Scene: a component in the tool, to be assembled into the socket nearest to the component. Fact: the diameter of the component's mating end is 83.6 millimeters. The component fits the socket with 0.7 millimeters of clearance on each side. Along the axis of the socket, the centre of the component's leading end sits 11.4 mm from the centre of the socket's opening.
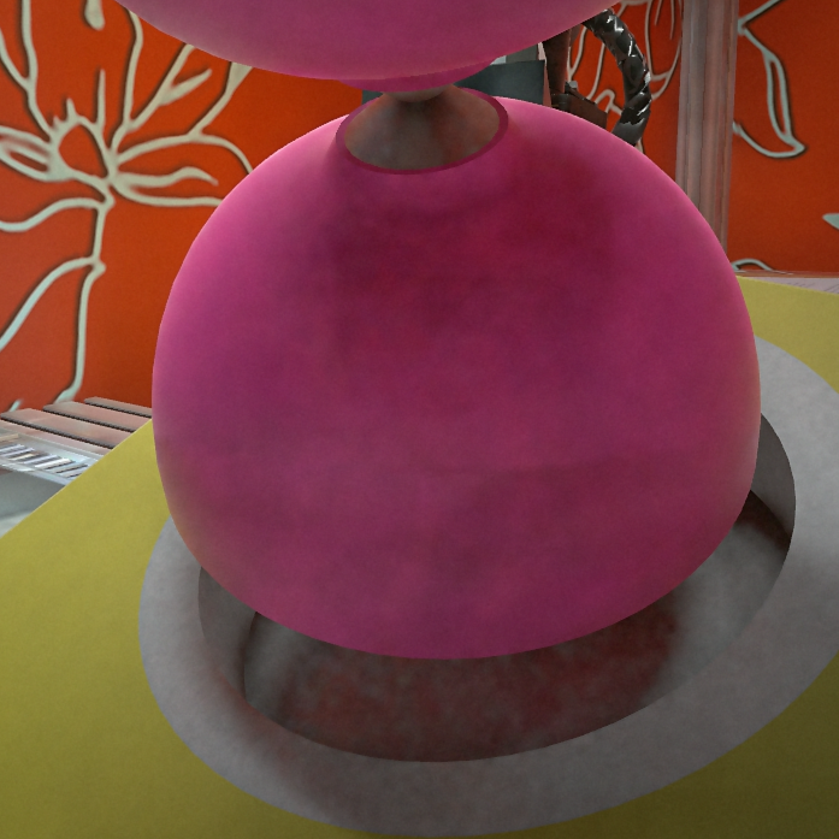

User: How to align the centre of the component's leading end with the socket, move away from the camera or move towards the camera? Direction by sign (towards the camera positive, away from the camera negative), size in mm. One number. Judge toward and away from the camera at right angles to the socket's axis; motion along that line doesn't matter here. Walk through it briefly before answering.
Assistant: Leading end at (442, 420), socket at (469, 514)
Gap along the axis ≈ 11.4 mm
Pushed straight in, it lands at (461, 477)
Its miss has a component of 37.2 px away from the camera
Scale that way ≈ 4.38 px/mm
Offset = 37.2 / 4.38 = 8.5 mm
Final answer: +8.5
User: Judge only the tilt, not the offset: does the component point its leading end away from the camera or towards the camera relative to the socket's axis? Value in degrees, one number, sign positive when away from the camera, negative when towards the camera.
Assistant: +8
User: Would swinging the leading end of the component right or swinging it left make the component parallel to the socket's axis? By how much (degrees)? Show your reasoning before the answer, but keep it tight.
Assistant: Leading end at (442, 420)
50 mm back along its center line: (418, 107)
If it were straight, that would be at (336, 105)
The difference has a component of 75.8 px right
At about 8.67 px/mm, that's 75.8 / 8.67 = 8.7 mm
Its back end leans asin(8.7 / 50) = 10° that way, so its leading end points left
Final answer: Right, 10 degrees
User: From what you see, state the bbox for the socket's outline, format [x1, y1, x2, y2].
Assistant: [198, 338, 795, 760]
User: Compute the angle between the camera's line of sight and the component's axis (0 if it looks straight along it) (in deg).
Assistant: 46 degrees
